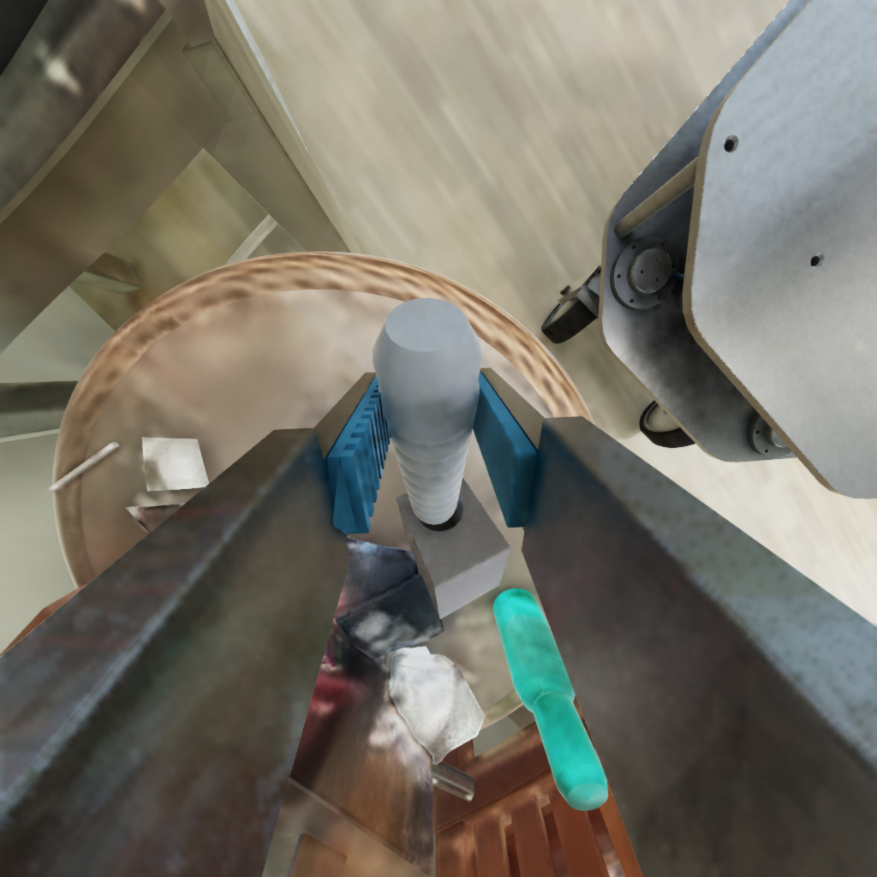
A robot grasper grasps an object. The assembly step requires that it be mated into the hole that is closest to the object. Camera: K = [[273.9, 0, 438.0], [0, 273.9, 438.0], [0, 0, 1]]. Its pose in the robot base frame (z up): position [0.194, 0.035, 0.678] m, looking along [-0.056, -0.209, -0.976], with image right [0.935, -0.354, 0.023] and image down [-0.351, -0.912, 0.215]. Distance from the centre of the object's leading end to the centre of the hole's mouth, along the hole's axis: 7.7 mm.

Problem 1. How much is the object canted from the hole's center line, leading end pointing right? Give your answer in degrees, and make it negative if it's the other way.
-1
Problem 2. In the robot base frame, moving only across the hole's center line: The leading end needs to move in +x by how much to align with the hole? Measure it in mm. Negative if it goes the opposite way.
3
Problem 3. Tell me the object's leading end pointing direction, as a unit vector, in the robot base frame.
[-0.22, -0.63, -0.74]
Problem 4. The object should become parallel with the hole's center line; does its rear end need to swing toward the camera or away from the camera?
Away
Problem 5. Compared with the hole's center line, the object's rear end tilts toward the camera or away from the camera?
Toward
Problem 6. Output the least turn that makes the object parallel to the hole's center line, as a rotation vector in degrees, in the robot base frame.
[-15, 4, 1]
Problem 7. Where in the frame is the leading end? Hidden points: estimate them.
(434, 502)
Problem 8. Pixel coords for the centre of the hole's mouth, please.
(439, 509)
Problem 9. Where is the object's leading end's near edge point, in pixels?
(436, 524)
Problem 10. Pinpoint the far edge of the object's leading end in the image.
(432, 481)
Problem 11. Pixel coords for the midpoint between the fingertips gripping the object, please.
(429, 397)
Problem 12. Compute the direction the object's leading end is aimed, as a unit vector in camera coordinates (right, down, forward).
[0.00, 0.50, 0.87]
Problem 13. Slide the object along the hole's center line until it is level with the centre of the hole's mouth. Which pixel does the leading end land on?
(435, 509)
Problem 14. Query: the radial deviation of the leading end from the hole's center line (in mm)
3 mm
